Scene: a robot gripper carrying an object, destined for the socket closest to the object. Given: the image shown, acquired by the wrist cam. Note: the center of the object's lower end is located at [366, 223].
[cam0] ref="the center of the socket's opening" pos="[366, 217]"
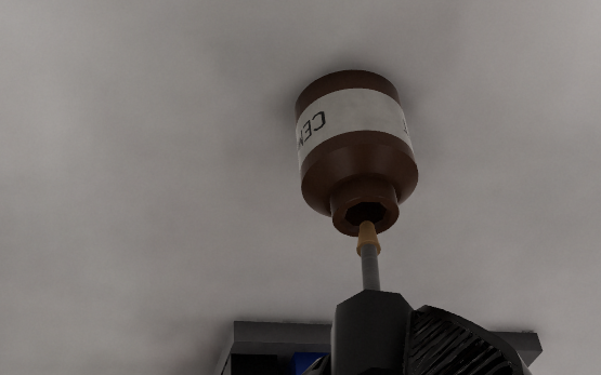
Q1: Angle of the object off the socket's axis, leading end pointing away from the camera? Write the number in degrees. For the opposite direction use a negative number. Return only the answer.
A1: 18.2
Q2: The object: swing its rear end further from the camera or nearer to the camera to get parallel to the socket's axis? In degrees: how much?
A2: 18.2° further
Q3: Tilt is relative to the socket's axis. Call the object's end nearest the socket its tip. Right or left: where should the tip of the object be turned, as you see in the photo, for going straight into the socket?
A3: left
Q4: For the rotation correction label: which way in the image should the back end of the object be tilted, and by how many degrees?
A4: Right, 3.1°
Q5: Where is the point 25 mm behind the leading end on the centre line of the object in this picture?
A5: [370, 275]
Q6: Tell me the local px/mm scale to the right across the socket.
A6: 3.1
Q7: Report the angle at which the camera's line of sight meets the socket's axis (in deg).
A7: 54.2
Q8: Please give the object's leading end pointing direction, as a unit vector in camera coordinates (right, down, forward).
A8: [-0.04, -0.40, 0.91]
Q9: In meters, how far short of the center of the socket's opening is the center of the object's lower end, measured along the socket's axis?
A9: 0.0026 m
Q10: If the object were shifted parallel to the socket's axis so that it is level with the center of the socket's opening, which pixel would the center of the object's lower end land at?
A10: [365, 216]
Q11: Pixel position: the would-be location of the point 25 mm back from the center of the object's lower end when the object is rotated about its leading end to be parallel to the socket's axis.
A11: [378, 293]
